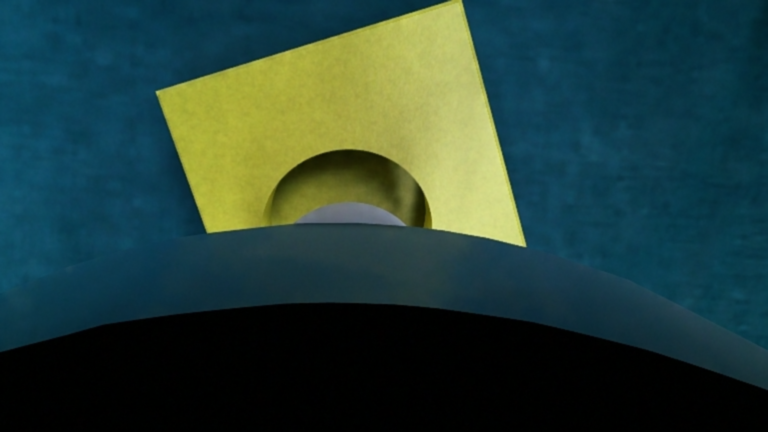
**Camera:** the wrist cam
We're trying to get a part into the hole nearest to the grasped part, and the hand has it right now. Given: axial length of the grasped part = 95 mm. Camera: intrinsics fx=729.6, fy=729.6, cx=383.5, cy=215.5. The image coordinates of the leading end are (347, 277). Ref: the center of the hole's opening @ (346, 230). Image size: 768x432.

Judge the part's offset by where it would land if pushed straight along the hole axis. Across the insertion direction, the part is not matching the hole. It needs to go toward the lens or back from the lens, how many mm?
Toward the lens, 13 mm.

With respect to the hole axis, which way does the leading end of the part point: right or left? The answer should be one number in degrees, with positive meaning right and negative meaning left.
0

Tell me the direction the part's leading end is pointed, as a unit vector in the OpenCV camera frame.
[-0.05, -0.10, 0.99]

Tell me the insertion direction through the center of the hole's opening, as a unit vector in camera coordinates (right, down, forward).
[-0.03, -0.22, 0.98]

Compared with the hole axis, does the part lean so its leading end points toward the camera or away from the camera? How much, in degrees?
away, 7°

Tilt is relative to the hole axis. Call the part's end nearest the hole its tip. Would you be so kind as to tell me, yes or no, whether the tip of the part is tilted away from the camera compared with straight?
Yes

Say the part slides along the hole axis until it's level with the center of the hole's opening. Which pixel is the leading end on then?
(347, 270)
